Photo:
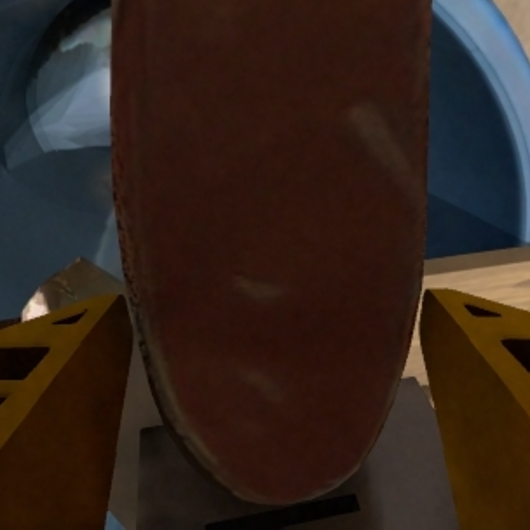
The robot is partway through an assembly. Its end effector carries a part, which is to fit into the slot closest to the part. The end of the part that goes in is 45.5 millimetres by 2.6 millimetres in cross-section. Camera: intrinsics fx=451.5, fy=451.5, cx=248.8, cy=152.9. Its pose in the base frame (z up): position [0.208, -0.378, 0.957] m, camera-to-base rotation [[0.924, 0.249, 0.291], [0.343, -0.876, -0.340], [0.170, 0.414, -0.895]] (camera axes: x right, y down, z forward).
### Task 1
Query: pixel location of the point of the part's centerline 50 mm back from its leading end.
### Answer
[273, 390]

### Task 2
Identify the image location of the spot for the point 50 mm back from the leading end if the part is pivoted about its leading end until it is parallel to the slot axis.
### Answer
[275, 377]

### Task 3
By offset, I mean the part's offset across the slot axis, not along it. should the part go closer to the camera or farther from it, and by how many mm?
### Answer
farther from the camera, 1.9 mm

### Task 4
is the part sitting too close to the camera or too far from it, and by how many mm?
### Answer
too close to the camera, 1.9 mm

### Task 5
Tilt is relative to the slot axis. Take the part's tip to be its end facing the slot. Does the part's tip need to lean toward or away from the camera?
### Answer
It needs to lean toward the camera.

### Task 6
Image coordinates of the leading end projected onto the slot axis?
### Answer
[284, 493]

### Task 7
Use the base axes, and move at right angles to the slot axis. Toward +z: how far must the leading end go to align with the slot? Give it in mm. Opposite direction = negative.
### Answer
-0.9

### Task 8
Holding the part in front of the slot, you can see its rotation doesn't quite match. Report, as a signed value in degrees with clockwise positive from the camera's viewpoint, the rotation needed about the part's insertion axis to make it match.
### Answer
-12 degrees

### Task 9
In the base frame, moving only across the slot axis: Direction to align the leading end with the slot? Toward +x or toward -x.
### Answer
+x

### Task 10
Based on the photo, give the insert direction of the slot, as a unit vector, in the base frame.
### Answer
[0.36, -0.93, 0.00]

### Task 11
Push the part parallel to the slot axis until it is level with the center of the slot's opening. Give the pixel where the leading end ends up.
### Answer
[271, 523]

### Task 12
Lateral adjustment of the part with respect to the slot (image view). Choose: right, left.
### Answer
Right

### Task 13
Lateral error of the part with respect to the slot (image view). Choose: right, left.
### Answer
Left

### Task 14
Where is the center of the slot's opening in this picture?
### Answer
[283, 517]

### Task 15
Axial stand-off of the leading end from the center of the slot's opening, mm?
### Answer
12.2 mm

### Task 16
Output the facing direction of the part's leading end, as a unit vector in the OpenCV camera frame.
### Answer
[0.02, 0.88, 0.48]

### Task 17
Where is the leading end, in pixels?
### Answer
[272, 499]
